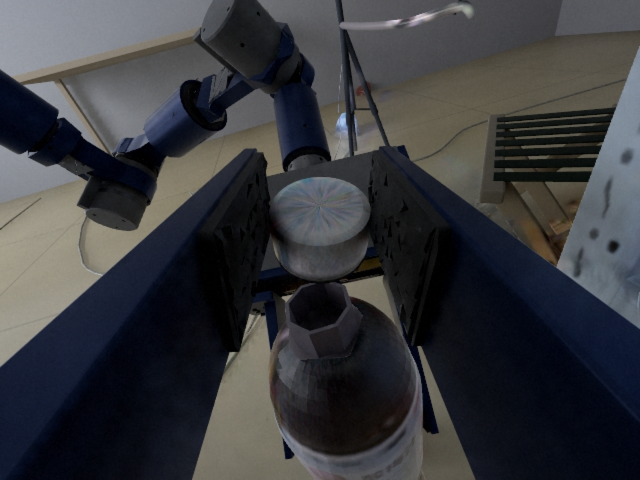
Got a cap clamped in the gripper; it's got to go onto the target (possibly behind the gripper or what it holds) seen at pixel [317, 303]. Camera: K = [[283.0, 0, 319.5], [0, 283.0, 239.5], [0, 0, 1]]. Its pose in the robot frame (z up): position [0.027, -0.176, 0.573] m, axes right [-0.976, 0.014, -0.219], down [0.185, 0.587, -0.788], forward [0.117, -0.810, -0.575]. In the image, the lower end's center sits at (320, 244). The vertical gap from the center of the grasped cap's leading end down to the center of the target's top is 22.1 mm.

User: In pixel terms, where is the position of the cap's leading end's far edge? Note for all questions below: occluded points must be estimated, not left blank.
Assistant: (311, 213)
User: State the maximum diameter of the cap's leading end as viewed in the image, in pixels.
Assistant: 92 px
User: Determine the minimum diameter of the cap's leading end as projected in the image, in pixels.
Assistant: 70 px
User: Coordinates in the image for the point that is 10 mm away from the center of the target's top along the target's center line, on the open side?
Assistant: (310, 285)
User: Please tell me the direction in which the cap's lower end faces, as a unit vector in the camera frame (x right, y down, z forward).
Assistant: [0.03, 0.66, 0.75]
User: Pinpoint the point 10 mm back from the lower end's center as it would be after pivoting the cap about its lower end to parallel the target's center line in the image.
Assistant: (314, 221)
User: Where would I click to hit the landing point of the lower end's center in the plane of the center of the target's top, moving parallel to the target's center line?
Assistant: (332, 288)
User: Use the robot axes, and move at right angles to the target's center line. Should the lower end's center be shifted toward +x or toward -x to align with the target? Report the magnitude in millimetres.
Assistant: +x, 6.4 mm
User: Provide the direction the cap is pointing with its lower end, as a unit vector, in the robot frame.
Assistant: [0.19, -0.22, -0.96]
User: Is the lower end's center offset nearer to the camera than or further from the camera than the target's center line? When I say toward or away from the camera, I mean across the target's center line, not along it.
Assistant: further
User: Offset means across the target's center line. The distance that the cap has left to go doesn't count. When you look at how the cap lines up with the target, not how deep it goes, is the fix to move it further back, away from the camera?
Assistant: No
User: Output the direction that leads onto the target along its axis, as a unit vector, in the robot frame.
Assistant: [0.00, 0.00, -1.00]
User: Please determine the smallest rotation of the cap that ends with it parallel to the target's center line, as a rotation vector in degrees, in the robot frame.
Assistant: [13, 11, 0]
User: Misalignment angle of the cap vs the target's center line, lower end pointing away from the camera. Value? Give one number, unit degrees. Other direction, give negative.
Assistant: 15
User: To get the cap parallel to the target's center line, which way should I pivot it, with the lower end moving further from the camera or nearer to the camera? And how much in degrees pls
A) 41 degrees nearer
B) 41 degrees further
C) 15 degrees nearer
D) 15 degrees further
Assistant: C
